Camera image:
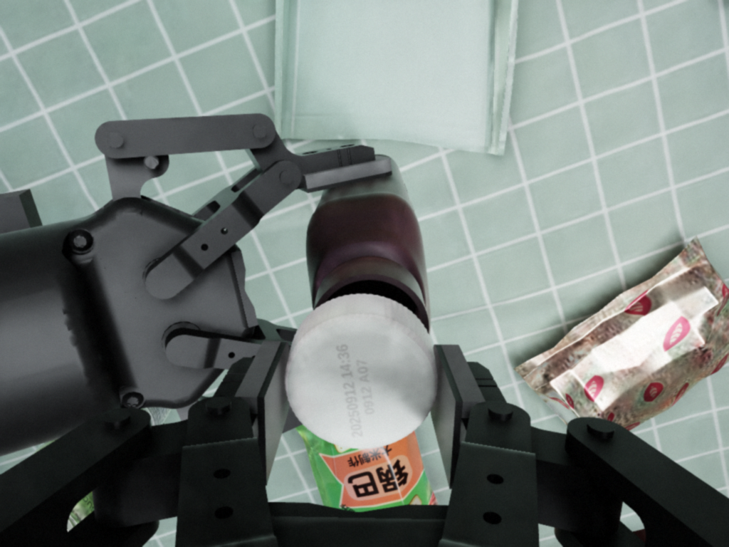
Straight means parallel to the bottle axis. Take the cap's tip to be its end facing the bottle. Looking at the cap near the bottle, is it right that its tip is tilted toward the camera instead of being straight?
Yes

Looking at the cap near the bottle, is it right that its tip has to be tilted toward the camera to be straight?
No

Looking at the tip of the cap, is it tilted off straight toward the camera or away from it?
Toward

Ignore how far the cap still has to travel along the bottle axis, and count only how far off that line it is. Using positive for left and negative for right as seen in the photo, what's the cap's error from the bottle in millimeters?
+2.3 mm

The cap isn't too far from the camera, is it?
Yes, it is.

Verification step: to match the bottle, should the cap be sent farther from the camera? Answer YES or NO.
NO

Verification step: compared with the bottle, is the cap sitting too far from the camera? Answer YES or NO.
YES
